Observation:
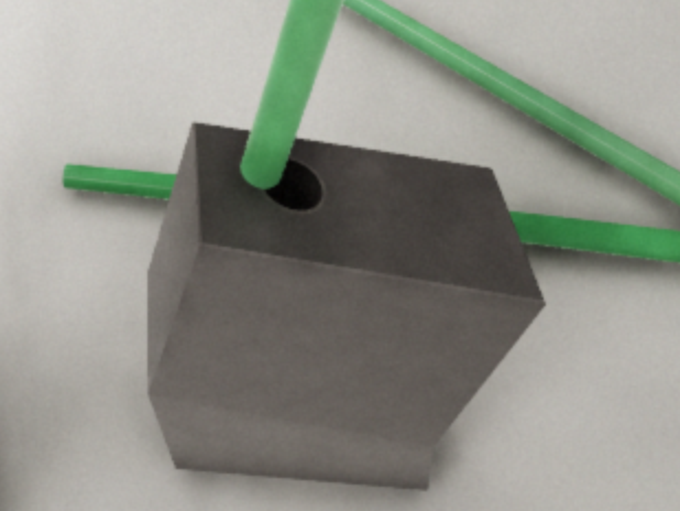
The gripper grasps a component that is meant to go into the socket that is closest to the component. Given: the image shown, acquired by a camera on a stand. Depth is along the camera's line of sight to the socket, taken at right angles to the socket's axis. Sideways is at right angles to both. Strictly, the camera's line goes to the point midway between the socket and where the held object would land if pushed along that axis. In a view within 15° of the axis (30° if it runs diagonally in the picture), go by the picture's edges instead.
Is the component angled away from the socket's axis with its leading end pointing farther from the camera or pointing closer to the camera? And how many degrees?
farther, 8.2°
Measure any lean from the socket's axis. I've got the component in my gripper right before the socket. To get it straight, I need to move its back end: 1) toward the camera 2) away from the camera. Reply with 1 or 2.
2
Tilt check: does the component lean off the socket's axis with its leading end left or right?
right
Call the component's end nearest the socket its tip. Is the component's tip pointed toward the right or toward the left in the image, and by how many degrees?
Toward the right, 1.6°
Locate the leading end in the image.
(260, 170)
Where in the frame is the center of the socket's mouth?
(290, 183)
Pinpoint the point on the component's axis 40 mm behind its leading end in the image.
(304, 35)
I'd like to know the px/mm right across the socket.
5.7
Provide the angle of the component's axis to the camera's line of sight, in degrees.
35.0°
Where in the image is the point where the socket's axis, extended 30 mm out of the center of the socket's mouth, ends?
(337, 74)
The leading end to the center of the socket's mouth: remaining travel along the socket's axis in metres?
0.001 m
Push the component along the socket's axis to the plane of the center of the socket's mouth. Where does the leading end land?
(258, 175)
